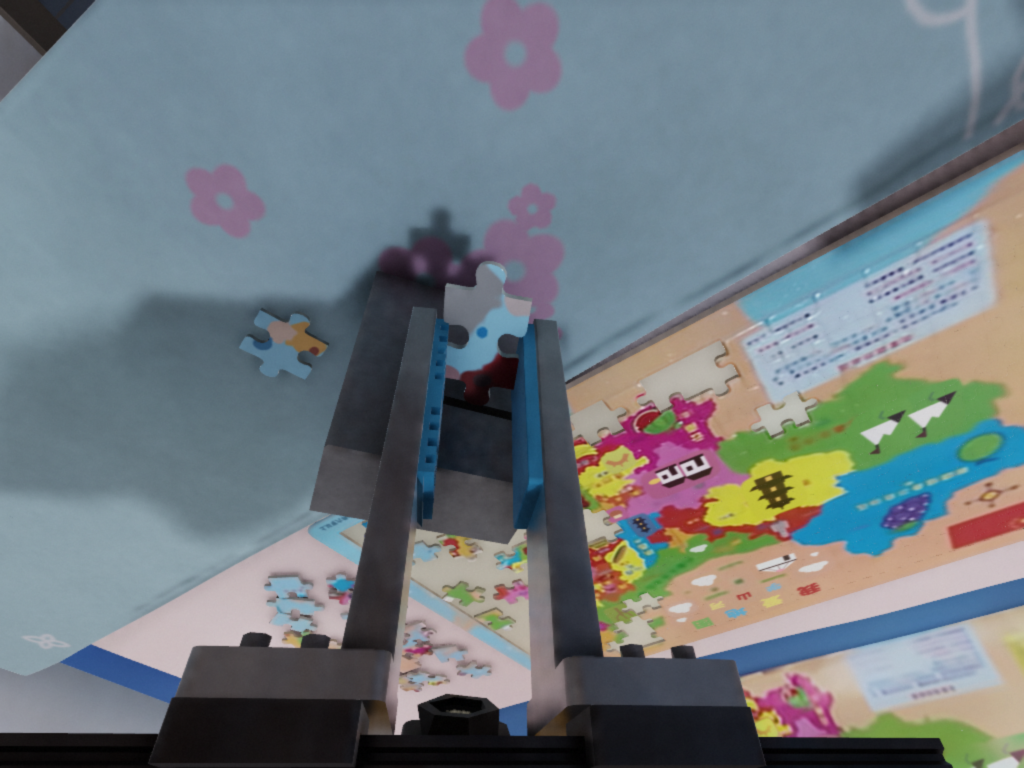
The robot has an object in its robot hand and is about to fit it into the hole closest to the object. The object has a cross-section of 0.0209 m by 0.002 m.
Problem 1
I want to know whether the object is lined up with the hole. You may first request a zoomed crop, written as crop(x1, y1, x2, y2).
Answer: crop(370, 260, 650, 540)
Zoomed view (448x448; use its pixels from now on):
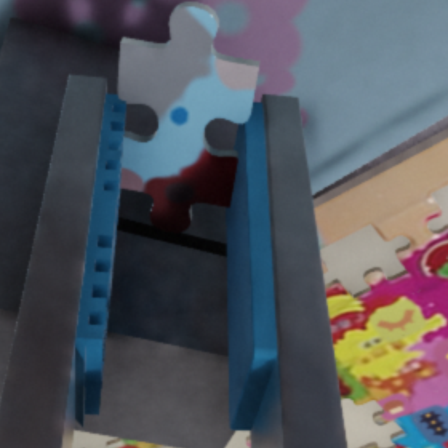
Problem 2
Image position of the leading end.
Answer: (169, 229)
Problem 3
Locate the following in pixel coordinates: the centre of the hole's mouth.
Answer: (172, 237)
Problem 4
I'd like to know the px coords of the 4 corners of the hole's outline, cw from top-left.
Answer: (112, 215), (230, 245), (231, 258), (111, 228)
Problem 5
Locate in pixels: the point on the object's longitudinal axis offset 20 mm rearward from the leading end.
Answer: (180, 132)
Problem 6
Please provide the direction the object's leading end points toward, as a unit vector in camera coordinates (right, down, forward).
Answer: [-0.13, 0.79, 0.60]
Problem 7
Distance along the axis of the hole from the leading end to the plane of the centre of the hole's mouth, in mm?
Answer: 3.1 mm
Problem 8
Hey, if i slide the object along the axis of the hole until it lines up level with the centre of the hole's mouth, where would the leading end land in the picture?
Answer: (163, 242)
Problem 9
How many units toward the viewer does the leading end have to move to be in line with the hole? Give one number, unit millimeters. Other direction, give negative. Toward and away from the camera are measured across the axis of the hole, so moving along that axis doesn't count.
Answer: -2.3
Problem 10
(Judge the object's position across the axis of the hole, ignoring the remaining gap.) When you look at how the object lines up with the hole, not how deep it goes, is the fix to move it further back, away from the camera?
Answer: Yes
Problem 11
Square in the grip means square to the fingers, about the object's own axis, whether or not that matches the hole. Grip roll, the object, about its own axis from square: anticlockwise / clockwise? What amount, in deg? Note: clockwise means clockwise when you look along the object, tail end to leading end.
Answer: Clockwise, 9°
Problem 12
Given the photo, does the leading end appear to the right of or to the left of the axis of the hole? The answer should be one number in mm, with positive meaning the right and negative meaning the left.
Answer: -1.1
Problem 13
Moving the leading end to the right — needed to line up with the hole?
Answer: Yes
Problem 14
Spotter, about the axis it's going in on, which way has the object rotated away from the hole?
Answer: Clockwise
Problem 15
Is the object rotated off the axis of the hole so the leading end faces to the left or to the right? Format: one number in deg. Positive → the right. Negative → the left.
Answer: 14
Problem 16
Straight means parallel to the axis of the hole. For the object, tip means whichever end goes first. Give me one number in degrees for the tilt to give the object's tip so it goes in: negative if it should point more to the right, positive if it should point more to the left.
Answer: +14°
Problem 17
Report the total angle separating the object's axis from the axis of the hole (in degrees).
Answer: 14°
